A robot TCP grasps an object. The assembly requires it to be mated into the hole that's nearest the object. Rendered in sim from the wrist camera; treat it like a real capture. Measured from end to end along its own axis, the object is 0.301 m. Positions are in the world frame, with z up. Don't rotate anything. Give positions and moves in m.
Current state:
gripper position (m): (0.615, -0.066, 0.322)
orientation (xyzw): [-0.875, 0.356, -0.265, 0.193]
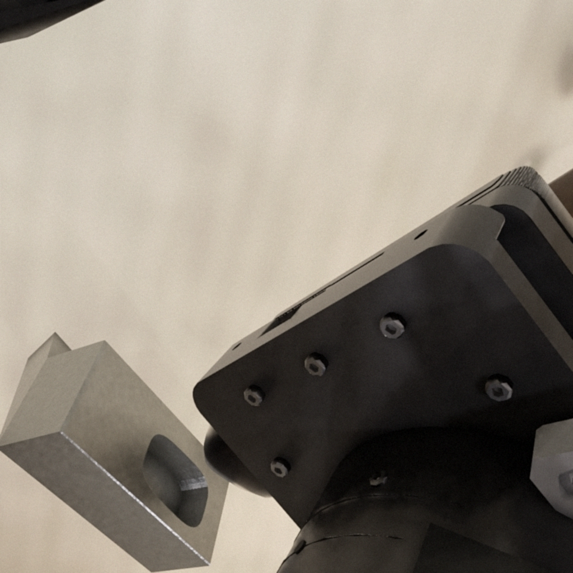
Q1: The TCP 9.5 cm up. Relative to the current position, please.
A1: (0.000, 0.000, 0.095)
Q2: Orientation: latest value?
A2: [-0.875, 0.356, -0.265, 0.193]
